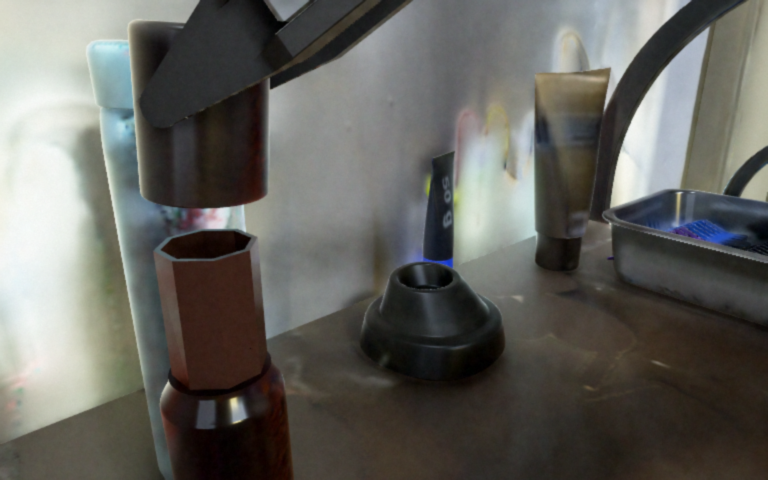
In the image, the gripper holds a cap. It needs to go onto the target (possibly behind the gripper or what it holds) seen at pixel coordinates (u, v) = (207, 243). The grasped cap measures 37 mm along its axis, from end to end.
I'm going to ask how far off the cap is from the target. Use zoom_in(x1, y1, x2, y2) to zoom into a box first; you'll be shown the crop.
zoom_in(110, 50, 340, 280)
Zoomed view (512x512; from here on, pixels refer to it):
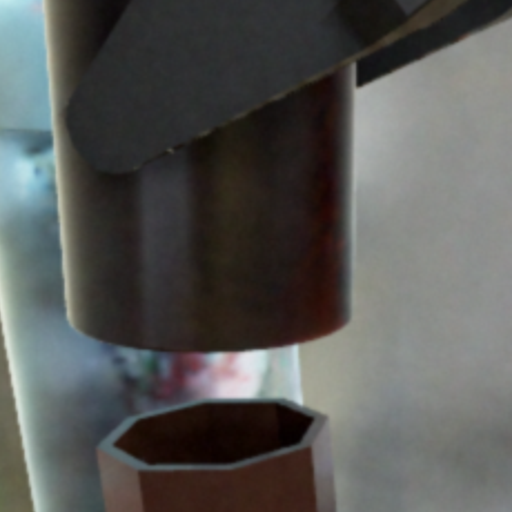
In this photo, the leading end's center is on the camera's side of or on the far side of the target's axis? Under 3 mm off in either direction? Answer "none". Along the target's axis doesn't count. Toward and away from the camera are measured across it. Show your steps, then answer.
Leading end at (216,314), target at (216,430)
Gap along the axis ≈ 12.3 mm
Pushed straight on, it lands at (228,423)
Its miss has a component of 6.4 px away from the camera
Scale that way ≈ 2.98 px/mm
Offset = 6.4 / 2.98 = 2.1 mm
So: none
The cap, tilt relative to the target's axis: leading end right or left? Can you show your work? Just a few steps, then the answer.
Leading end at (216,314)
10 mm back along its center line: (211,221)
If it were straight, that would be at (205,221)
The difference has a component of 5.8 px right
At about 10.08 px/mm, that's 5.8 / 10.08 = 0.6 mm
Its top leans asin(0.6 / 10) = 3° that way, so its leading end points left
So: Left
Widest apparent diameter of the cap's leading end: 285 px
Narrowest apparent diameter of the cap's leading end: 73 px
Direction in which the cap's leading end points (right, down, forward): [-0.06, 0.94, 0.34]
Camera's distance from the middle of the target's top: 13.9 cm
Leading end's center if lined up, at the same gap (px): (203,320)
